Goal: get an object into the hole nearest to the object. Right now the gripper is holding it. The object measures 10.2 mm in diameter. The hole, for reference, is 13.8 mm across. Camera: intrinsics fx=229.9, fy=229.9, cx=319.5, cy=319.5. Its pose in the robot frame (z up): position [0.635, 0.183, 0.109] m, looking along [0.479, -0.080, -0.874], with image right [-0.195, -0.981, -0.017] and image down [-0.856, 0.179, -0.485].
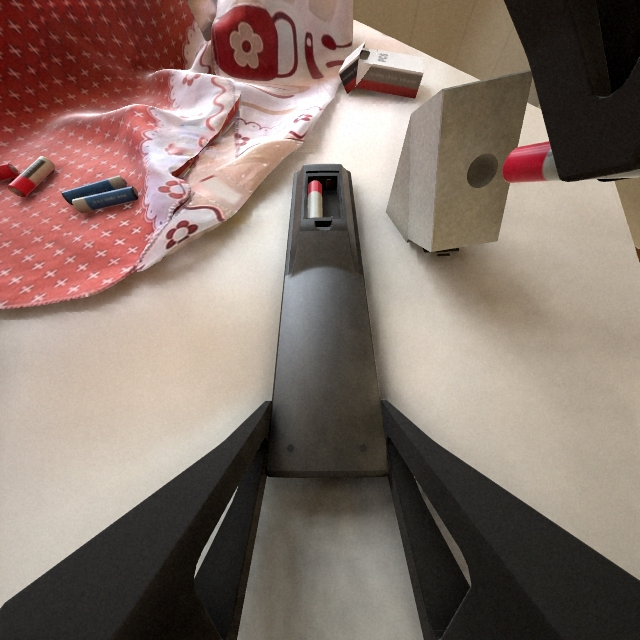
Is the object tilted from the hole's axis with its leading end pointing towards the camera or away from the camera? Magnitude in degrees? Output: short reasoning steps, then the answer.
Leading end at (512, 165)
10 mm back along its center line: (542, 162)
If it were straight, that would be at (535, 163)
The difference has a component of 6.8 px away from the camera
At about 3.42 px/mm, that's 6.8 / 3.42 = 2.0 mm
Its rear end leans asin(2.0 / 10) = 12° that way, so its leading end points towards the camera
Answer: Towards, 12°

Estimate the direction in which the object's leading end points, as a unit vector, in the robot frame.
[0.85, 0.04, -0.52]

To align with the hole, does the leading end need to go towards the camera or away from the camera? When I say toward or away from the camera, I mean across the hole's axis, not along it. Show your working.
Leading end at (512, 165), hole at (482, 171)
Gap along the axis ≈ 34.9 mm
Pushed straight in, it lands at (458, 171)
Its miss has a component of 24.2 px towards the camera
Scale that way ≈ 2.17 px/mm
Offset = 24.2 / 2.17 = 11.2 mm
Answer: Away

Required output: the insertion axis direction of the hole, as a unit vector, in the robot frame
[0.85, -0.16, -0.51]

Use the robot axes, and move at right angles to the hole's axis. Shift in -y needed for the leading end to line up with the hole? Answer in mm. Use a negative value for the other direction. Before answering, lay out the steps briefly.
Move down in the image ≈ 0.9 mm, along [-0.51, 0.03, -0.86]
Move away from the camera ≈ 11.1 mm, along [-0.15, -0.99, 0.05]
y: 0.9 × 0.03 + 11.1 × -0.99 = -11.0 mm
Answer: 11.0
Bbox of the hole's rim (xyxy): [466, 153, 497, 188]
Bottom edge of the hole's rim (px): (478, 188)
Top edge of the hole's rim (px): (486, 153)
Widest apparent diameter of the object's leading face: 38 px
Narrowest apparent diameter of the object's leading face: 23 px
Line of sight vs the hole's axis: 31°
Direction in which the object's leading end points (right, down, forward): [-0.20, -0.47, 0.86]
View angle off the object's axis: 47°
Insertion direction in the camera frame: [0.00, -0.50, 0.86]
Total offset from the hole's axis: 11.2 mm
